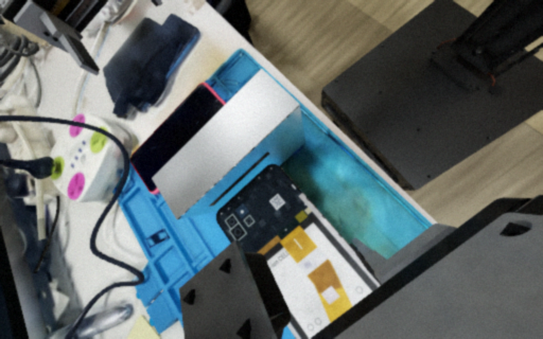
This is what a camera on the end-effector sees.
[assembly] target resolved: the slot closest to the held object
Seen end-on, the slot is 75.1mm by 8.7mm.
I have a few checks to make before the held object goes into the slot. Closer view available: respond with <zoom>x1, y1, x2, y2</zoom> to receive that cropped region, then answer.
<zoom>140, 49, 430, 339</zoom>
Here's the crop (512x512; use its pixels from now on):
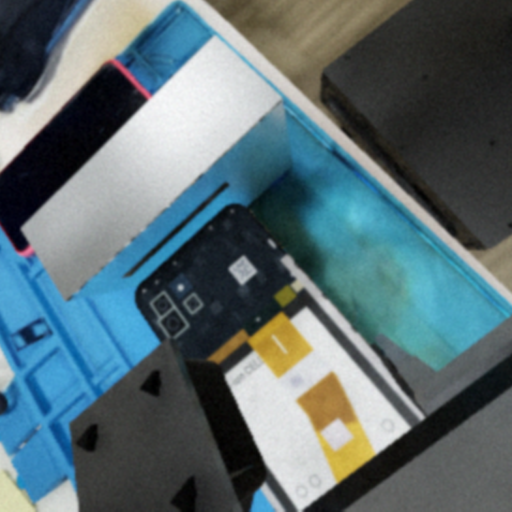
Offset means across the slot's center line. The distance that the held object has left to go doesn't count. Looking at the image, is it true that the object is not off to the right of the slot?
Yes
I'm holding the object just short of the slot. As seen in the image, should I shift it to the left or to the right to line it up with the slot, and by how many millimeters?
To the right, 2 mm
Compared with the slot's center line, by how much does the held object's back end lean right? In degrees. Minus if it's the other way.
-0.1
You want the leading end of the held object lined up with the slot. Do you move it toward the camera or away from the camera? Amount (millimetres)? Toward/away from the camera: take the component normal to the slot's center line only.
Hard to tell from this view: somewhere between 2 mm away and 15 mm away. A closer look or another angle would help.
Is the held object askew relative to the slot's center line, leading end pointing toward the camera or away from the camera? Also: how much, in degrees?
0.1° away
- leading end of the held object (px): (183, 246)
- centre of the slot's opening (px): (175, 231)
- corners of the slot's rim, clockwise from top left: (120, 278), (225, 181), (230, 184), (130, 276)
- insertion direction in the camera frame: [-0.63, -0.73, 0.25]
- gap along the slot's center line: 10 mm
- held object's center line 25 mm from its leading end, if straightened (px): (214, 285)
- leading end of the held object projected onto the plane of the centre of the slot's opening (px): (171, 230)
